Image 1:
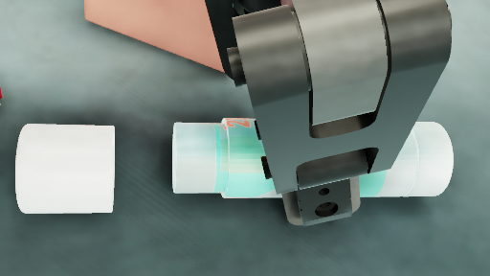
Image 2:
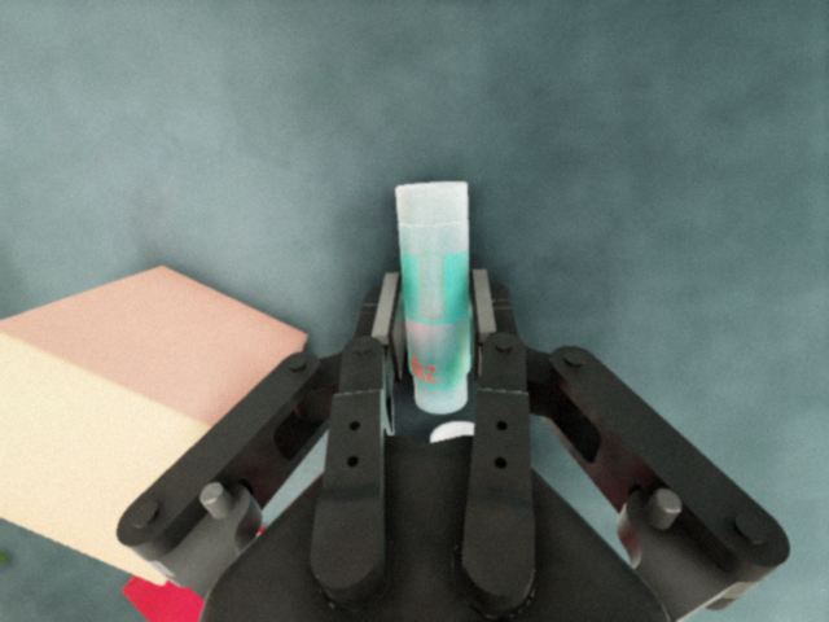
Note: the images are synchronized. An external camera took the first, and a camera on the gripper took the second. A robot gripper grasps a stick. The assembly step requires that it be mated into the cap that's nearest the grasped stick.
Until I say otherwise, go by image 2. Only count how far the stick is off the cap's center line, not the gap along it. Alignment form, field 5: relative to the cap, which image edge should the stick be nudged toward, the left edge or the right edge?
Right edge

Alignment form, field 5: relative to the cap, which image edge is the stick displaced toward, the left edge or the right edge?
Left edge

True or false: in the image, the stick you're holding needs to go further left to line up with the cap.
False

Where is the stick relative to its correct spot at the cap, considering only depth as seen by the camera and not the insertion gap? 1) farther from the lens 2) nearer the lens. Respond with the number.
1

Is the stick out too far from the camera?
Yes

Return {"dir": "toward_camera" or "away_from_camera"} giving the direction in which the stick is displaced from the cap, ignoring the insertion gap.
{"dir": "away_from_camera"}
